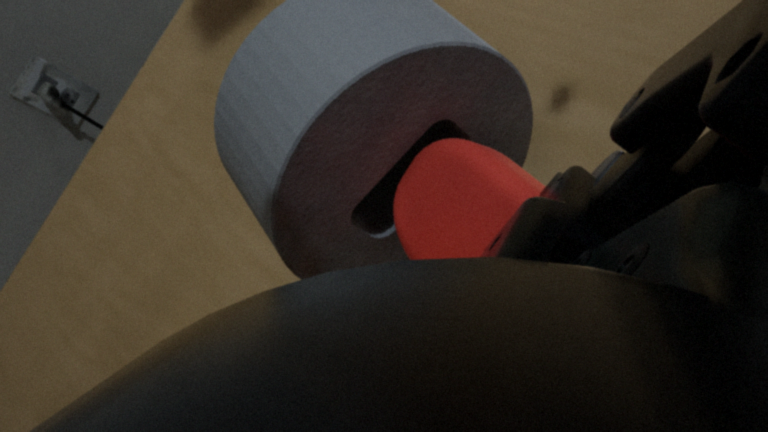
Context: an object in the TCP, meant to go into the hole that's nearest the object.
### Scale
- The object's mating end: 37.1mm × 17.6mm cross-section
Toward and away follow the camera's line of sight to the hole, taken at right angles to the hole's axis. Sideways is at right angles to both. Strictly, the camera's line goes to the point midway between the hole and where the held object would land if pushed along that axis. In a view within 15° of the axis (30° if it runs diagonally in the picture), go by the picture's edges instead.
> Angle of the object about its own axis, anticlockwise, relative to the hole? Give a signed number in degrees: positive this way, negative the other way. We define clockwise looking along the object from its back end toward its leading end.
16

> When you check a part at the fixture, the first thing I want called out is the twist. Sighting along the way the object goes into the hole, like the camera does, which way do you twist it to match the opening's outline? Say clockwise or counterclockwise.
clockwise

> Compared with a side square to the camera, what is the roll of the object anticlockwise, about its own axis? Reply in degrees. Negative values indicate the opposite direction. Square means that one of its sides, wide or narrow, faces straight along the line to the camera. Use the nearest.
21

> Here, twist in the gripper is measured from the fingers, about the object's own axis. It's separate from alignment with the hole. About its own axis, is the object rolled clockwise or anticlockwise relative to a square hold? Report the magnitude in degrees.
Anticlockwise, 7 degrees

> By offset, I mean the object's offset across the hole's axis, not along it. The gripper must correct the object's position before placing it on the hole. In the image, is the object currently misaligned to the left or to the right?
To the right

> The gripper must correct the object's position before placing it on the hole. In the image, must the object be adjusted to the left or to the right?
To the left

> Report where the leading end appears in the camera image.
x=424, y=172

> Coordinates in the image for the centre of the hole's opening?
x=411, y=181

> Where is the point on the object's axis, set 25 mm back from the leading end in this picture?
x=476, y=228

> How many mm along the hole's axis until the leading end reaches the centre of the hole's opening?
0 mm

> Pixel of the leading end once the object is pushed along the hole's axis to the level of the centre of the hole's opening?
x=423, y=171

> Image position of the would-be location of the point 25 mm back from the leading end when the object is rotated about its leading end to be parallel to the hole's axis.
x=476, y=228
